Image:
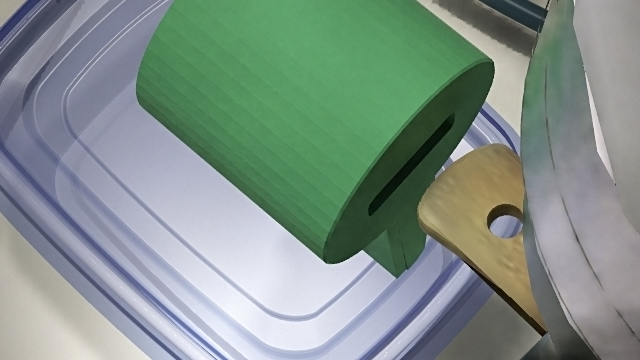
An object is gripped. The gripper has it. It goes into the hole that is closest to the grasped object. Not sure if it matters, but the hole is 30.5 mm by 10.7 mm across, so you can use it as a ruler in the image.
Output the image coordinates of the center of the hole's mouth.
(411, 164)

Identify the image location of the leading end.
(447, 171)

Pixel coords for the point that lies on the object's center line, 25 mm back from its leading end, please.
(523, 245)

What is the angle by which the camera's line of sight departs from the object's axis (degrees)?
71°

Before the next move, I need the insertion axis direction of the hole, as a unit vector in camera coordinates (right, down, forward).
[-0.75, -0.62, 0.24]

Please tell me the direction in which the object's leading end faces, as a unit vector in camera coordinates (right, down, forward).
[-0.64, -0.66, 0.38]

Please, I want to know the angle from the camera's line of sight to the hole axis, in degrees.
78°

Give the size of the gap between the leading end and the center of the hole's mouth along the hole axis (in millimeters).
8.4 mm

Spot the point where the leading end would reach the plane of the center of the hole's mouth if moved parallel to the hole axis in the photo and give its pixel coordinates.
(419, 148)

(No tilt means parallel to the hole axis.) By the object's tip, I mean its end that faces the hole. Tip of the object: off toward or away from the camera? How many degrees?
Away, 8°

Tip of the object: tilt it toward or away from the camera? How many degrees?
Toward, 8°

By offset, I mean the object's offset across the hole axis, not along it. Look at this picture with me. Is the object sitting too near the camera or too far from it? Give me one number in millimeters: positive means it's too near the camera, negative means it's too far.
+4.9 mm

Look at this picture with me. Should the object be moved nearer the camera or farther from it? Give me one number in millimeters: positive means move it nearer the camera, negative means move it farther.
-4.9 mm

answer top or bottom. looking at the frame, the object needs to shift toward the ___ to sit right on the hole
bottom

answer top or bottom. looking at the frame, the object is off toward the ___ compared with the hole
top
